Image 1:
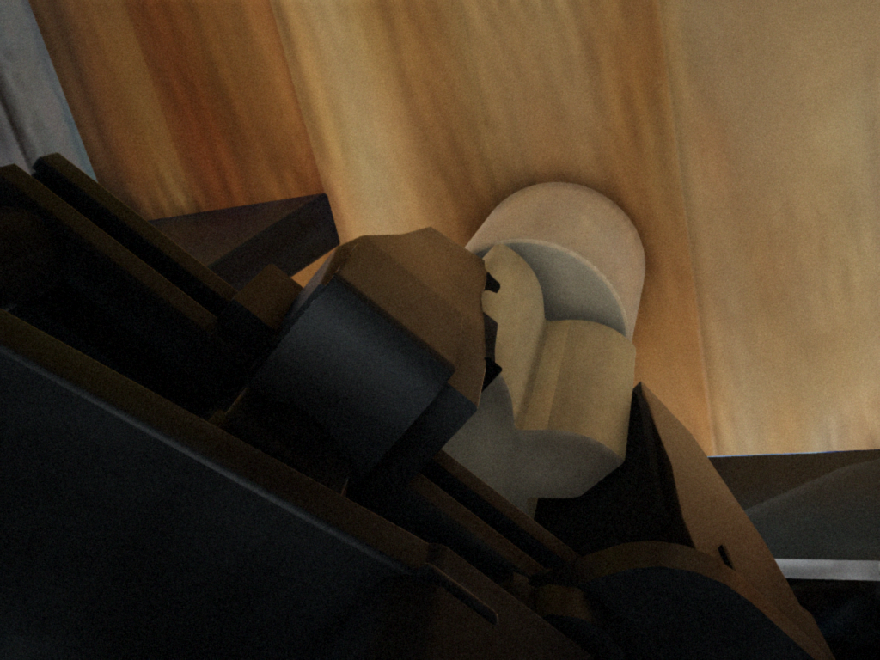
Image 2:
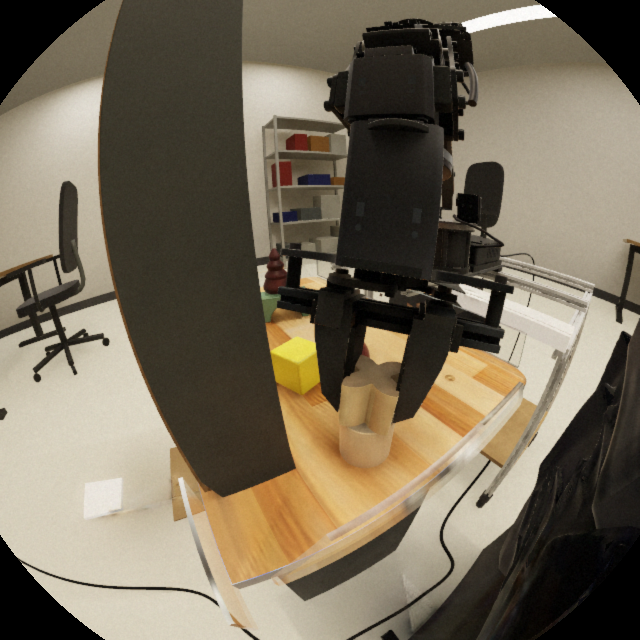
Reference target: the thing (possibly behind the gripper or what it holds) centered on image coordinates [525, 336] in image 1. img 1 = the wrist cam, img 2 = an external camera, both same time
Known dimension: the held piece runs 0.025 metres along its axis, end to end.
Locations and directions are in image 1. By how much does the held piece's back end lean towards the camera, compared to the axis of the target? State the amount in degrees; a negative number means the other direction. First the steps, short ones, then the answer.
Leading end at (515, 351)
20 mm back along its center line: (488, 436)
If it were straight, that would be at (480, 425)
The difference has a component of 7.6 px further from the camera
At about 6.92 px/mm, that's 7.6 / 6.92 = 1.1 mm
Its back end leans asin(1.1 / 20) = 3° that way, so its leading end points nearer to the camera
Answer: -3
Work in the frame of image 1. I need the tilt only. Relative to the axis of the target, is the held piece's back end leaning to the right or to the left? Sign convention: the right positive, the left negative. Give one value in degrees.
4
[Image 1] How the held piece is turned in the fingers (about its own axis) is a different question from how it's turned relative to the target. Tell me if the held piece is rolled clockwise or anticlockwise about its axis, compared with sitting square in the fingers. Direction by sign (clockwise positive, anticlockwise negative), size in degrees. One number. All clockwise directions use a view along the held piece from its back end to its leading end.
-2
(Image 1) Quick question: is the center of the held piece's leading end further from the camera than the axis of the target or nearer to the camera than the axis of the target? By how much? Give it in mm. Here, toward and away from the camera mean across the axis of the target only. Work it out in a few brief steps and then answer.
Image 1: leading end at (515, 351), target at (525, 336)
Image 2: leading end at (367, 412), target at (368, 412)
Let g be the gap along the axis, d the offset away from image 1's camera, and s the offset to the right in image 1
s ≈ -0.4 mm
In image 1 it looks 2.5 mm out along the axis: 0.46 g + 0.89 d = 2.5
In image 2 it looks -0.1 mm out along the axis: 0.72 g - 0.69 d + 0.09 s = -0.1
Solving: g = 1.7 mm, d = 1.9 mm
Answer: 1.9 mm further
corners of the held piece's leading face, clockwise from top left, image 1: (499, 238), (641, 347), (529, 450), (399, 355)
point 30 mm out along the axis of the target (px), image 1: (472, 452)
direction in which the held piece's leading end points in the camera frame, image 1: [0.23, -0.49, 0.84]
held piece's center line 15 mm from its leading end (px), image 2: (371, 390)
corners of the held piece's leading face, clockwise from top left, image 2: (350, 391), (394, 401), (387, 436), (337, 424)
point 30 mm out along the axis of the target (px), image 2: (371, 363)
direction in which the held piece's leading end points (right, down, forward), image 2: [-0.02, 0.89, 0.46]
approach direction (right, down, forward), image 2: [0.05, 0.91, 0.41]
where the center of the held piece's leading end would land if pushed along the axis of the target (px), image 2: (367, 415)
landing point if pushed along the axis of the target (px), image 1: (517, 346)
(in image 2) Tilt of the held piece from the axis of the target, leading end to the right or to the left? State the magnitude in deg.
4 degrees left
